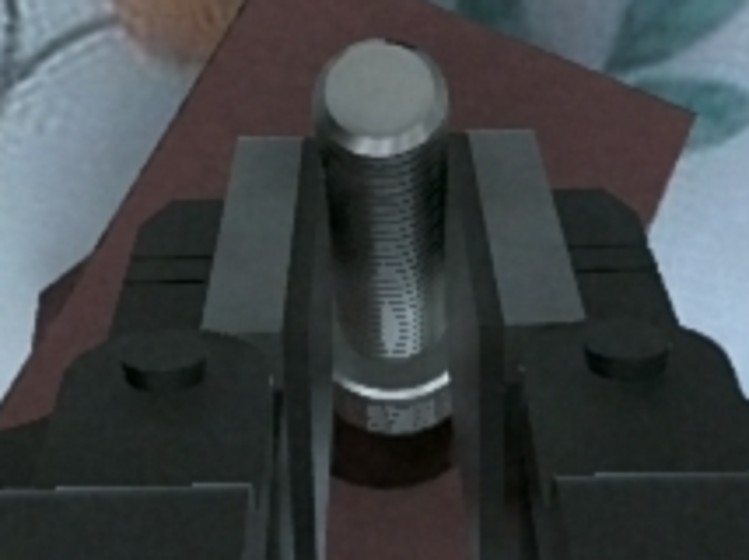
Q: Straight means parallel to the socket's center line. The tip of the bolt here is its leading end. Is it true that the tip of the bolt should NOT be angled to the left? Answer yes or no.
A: no

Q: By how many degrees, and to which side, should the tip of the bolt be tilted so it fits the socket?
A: 5.7° to the left

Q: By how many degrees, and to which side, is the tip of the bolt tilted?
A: 5.7° to the right

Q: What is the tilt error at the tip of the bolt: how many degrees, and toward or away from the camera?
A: 4.7° away from the camera

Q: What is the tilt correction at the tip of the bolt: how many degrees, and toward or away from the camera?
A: 4.7° toward the camera

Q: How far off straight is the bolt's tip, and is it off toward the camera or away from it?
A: 4.7°, away from the camera
